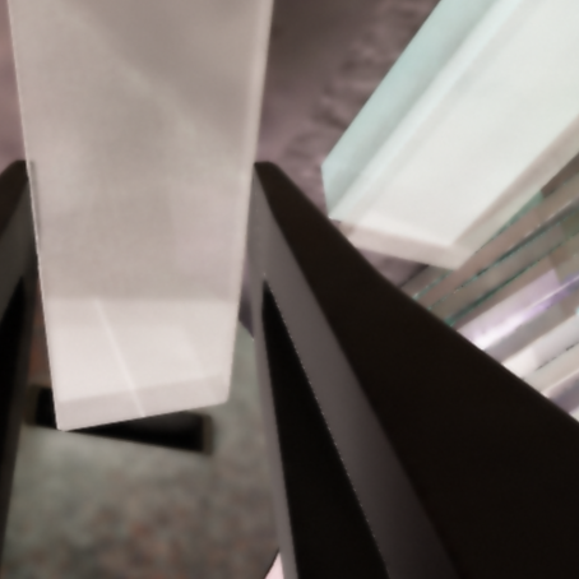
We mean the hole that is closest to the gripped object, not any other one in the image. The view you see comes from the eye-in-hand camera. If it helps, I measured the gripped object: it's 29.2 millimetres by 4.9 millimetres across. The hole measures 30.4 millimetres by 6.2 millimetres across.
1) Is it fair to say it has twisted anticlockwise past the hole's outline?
Yes

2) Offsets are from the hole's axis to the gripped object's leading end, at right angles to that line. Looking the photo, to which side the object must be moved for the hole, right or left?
Left

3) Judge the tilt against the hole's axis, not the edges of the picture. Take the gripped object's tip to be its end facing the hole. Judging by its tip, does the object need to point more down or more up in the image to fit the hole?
up

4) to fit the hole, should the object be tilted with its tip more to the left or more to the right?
left

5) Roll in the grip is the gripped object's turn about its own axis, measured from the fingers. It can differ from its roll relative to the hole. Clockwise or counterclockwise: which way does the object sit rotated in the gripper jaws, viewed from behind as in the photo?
Counterclockwise

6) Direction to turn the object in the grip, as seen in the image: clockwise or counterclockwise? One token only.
clockwise
